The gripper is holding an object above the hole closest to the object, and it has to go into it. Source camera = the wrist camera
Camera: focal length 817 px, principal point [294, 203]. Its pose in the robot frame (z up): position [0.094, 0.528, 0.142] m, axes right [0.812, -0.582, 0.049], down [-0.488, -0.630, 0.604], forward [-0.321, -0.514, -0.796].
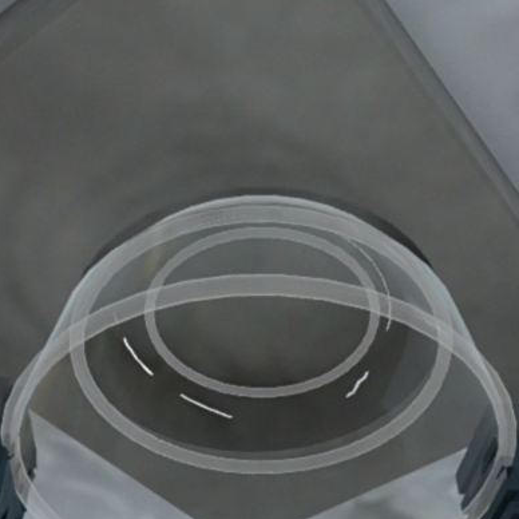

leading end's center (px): [262, 312]
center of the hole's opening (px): [259, 337]
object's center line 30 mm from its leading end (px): [261, 440]
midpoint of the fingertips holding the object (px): [259, 431]
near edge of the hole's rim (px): [256, 186]
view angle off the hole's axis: 46°
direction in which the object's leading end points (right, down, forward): [-0.02, -0.61, 0.79]
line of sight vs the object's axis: 45°
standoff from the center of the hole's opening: 2 mm
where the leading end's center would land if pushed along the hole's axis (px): [262, 304]
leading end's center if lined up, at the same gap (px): [260, 346]

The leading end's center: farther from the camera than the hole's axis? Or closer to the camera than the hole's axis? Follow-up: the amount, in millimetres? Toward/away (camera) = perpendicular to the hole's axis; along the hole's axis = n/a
closer, 9 mm

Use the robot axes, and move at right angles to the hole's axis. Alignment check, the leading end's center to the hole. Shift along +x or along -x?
-x

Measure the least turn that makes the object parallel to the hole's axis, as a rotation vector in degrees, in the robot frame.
[1, 1, 0]

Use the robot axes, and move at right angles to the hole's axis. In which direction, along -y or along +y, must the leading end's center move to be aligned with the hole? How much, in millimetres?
-y, 7 mm

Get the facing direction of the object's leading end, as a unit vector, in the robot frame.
[0.02, -0.01, -1.00]

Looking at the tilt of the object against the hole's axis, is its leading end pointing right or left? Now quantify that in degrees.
right, 1°

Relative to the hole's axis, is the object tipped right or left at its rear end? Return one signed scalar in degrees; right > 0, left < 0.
-1
